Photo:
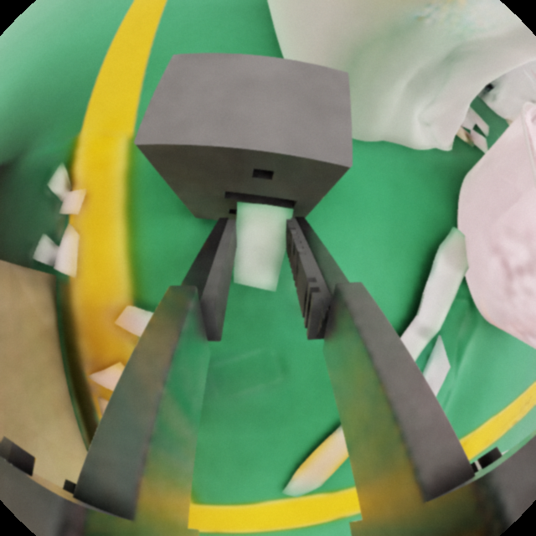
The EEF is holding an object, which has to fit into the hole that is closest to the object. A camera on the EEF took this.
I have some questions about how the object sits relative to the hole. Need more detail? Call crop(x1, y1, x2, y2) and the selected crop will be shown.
crop(200, 170, 350, 320)
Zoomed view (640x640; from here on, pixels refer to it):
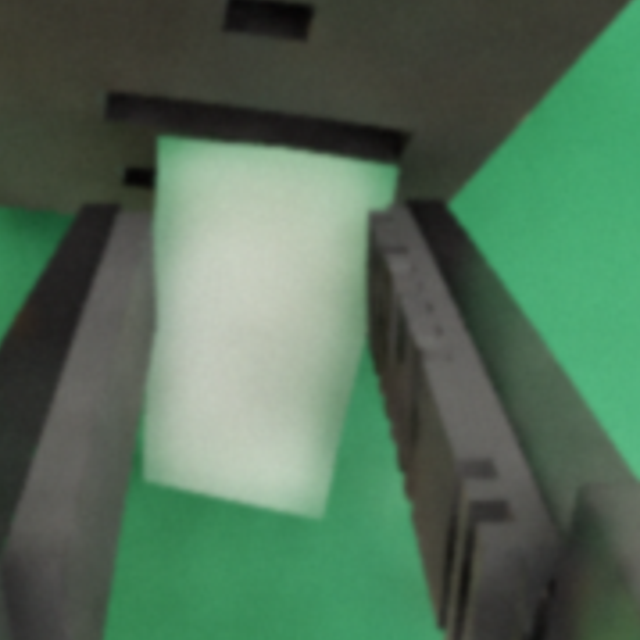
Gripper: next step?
Swing the object's rear end 12 deg nearer to the camera, pivoting on its leading end. Roll it 7 deg clockwise, as seen from its rear end. Shift the object 2.7 mm to the left and 4.8 mm nearer to the camera. Then guide it straight in.
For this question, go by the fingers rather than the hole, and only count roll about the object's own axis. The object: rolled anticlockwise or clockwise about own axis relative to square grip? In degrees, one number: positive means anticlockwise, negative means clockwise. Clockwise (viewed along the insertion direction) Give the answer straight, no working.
+7
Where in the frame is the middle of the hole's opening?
(253, 124)
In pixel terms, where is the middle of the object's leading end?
(279, 148)
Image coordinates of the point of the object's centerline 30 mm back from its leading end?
(235, 456)
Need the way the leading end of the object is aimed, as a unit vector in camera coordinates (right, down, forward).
[0.14, -0.98, -0.15]
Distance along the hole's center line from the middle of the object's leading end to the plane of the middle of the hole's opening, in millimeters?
0.4 mm
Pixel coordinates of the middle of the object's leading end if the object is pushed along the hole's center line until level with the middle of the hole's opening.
(280, 144)
